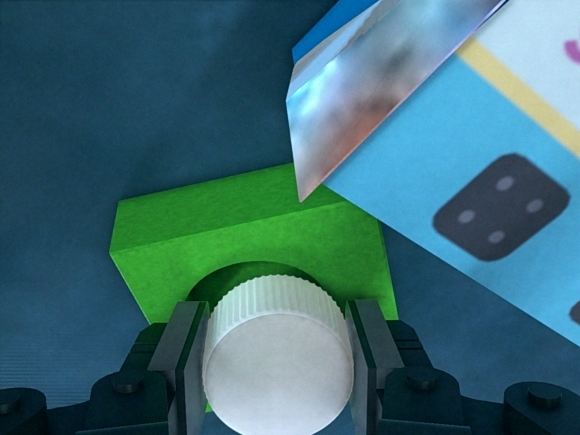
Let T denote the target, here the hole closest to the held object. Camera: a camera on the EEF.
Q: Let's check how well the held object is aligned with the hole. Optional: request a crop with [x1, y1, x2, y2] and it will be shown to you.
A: [100, 155, 380, 435]
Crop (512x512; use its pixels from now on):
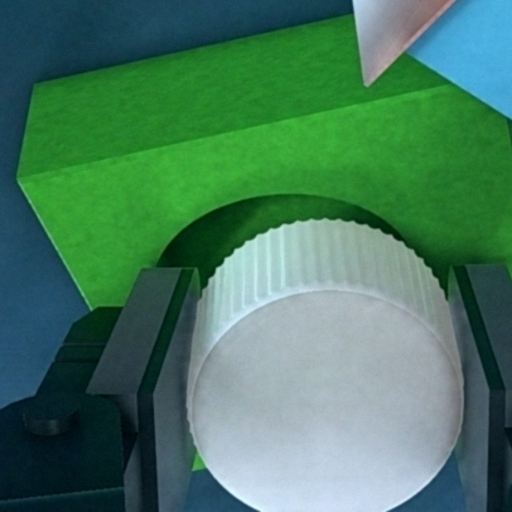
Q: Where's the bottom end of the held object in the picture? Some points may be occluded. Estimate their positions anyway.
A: (322, 336)
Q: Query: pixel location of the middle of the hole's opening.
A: (286, 288)
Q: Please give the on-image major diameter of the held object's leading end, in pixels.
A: 260
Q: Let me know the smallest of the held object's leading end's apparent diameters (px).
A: 229
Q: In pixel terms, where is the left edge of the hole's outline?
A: (153, 296)
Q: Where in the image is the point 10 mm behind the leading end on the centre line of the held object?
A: (325, 378)
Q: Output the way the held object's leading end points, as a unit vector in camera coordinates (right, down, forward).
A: [-0.05, -0.32, 0.95]
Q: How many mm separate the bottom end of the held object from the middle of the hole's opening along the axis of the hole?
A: 6.5 mm
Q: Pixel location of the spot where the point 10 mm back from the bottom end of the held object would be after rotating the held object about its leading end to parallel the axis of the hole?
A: (327, 402)
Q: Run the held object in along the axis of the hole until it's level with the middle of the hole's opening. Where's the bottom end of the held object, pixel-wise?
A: (319, 297)
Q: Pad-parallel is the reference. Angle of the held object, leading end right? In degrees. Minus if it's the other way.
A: -2
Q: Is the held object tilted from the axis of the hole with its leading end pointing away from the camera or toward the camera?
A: away
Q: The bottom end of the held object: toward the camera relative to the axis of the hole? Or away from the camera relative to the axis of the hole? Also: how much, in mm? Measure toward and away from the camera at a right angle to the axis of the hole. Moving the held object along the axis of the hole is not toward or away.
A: 2.2 mm away
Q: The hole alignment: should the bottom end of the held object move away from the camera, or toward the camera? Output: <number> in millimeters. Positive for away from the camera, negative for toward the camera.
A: -2.2
